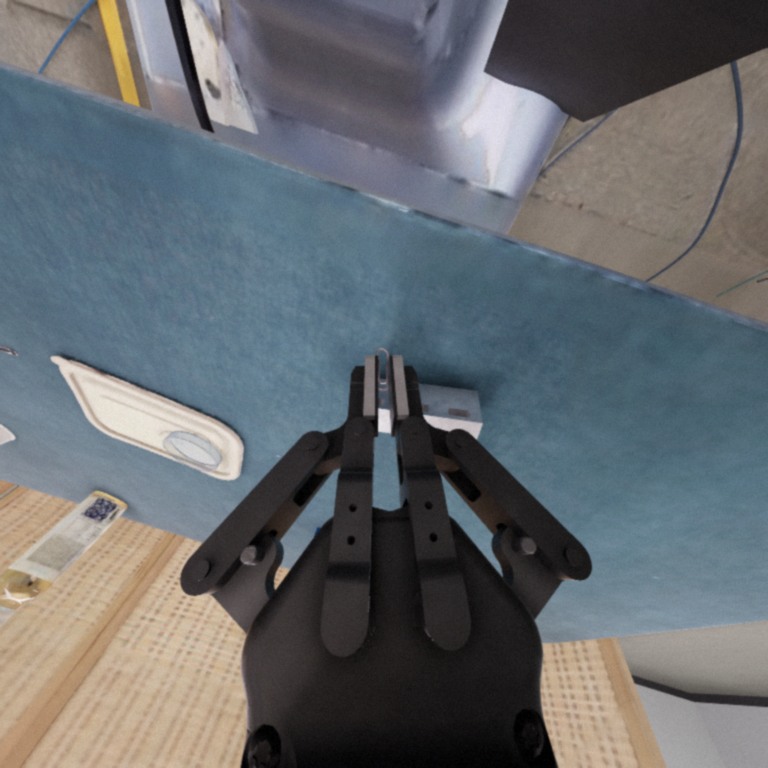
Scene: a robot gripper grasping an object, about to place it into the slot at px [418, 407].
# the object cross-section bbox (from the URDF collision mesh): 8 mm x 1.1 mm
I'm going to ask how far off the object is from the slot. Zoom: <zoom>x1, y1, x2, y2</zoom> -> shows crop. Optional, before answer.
<zoom>330, 340, 460, 470</zoom>
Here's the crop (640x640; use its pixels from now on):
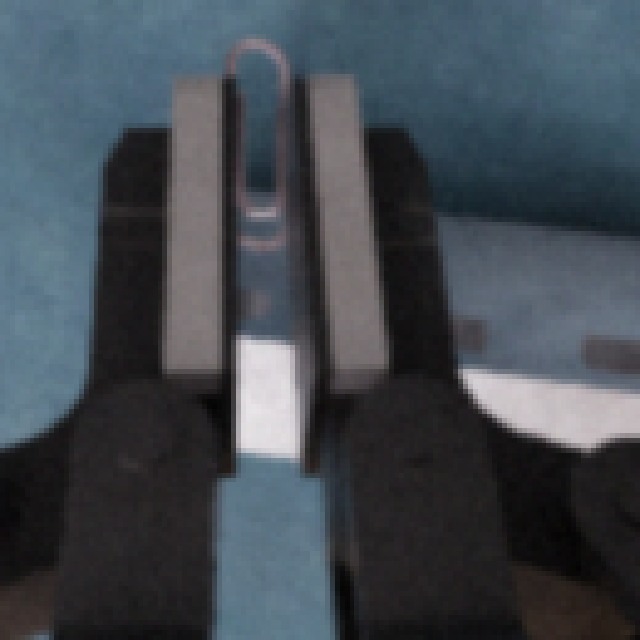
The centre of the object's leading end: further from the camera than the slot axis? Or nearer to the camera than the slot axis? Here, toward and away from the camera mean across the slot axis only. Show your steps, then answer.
Leading end at x=259, y=248, slot at x=437, y=330
Gap along the axis ≈ 14.4 mm
Pushed straight in, it lands at x=257, y=334
Its miss has a component of 18.9 px nearer to the camera
Scale that way ≈ 5.43 px/mm
Offset = 18.9 / 5.43 = 3.5 mm
=> nearer
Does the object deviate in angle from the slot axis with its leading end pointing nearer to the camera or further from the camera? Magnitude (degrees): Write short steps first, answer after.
If it were straight, the object would be seen about 50° from end-on
It's seen about 53° from end-on
Its tail end leans 53 - 50 = 3° further from the camera, so its leading end points nearer to the camera
=> nearer, 3 degrees
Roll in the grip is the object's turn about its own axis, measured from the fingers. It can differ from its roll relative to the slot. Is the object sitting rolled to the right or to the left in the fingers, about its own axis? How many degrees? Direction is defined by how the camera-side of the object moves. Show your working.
Across its leading end, its midline runs from x=233, y=245 to x=285, y=251
Square in the fingers, that would run from x=232, y=248 to x=285, y=248
So it's rolled about 13° to the left
=> left, 13 degrees
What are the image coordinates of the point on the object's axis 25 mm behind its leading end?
x=261, y=66
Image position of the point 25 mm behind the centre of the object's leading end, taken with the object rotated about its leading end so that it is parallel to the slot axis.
x=261, y=72
